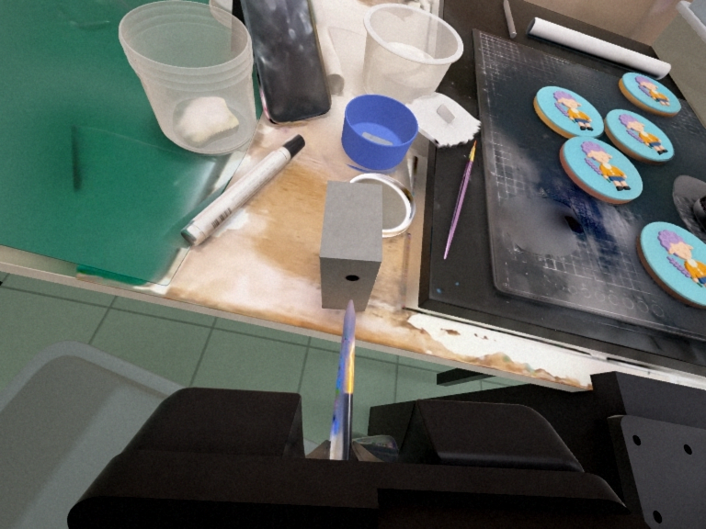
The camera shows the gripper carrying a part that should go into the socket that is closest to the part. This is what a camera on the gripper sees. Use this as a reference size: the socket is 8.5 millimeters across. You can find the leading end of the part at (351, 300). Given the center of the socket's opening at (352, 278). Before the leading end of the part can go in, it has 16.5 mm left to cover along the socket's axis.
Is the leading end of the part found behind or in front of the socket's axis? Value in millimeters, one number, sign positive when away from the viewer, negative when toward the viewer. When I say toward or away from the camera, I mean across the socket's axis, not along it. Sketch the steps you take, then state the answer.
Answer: Leading end at (351, 300), socket at (352, 278)
Gap along the axis ≈ 16.5 mm
Pushed straight in, it lands at (352, 274)
Its miss has a component of 3.3 px toward the viewer
Scale that way ≈ 0.7 px/mm
Offset = 3.3 / 0.7 = 4.7 mm
So: -4.7
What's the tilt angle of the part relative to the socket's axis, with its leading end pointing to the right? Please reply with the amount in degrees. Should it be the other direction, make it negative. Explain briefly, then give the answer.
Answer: Leading end at (351, 300)
50 mm back along its center line: (344, 393)
If it were straight, that would be at (346, 393)
The difference has a component of 2.0 px to the left
At about 1.99 px/mm, that's 2.0 / 1.99 = 1.0 mm
Its back end leans asin(1.0 / 50) = 1° that way, so its leading end points to the right
So: +1
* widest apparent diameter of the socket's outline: 14 px
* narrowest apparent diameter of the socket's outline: 6 px
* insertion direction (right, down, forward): [0.04, -0.88, 0.47]
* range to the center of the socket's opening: 18.6 cm
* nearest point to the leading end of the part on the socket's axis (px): (351, 303)
